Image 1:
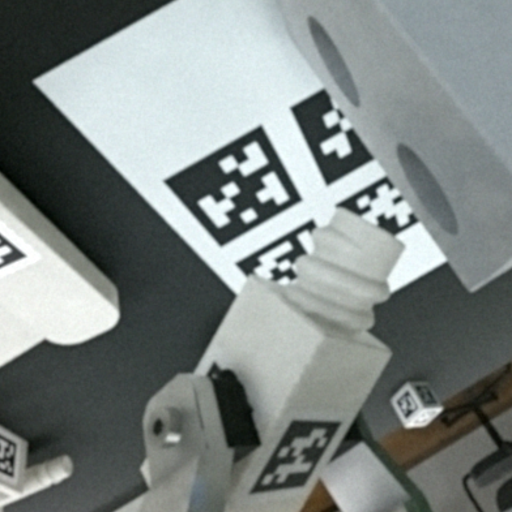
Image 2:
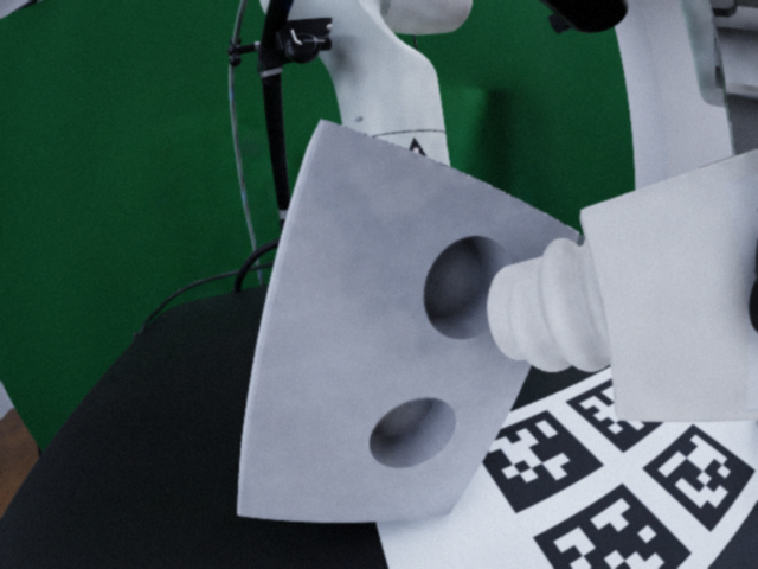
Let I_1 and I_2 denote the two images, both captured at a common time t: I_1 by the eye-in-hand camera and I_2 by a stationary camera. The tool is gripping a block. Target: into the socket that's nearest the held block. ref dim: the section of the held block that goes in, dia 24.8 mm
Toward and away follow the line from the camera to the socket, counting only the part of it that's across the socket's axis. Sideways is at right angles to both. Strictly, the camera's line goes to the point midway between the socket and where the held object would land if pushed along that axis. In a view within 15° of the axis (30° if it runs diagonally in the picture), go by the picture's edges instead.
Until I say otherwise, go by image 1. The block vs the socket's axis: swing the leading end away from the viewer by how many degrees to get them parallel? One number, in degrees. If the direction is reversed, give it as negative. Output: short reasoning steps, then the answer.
If it were straight, the block would be seen about 86° from end-on
It's seen about 86° from end-on
Its back end leans 86 - 86 = 0°
Answer: 0
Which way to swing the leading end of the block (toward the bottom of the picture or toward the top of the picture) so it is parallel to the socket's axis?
down
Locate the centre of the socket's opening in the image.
x=426, y=190
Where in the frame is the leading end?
x=372, y=226
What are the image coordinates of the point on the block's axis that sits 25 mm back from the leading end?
x=323, y=311
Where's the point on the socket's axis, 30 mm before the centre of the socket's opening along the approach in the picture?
x=323, y=255
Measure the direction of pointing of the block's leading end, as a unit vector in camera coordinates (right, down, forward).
[0.49, -0.87, -0.05]
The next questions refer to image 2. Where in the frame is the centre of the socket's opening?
x=472, y=289
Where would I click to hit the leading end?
x=516, y=312
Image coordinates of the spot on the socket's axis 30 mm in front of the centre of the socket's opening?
x=558, y=336
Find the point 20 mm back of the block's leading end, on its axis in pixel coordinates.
x=603, y=299
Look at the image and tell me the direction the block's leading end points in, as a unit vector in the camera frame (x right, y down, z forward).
[-0.50, 0.16, 0.85]
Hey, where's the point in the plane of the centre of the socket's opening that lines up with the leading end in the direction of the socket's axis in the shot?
x=477, y=291
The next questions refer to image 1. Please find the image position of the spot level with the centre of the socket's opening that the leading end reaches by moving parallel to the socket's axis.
x=425, y=192
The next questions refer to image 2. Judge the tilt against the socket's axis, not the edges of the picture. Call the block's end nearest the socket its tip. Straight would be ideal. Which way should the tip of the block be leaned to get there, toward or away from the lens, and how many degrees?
Away from the lens, 3°
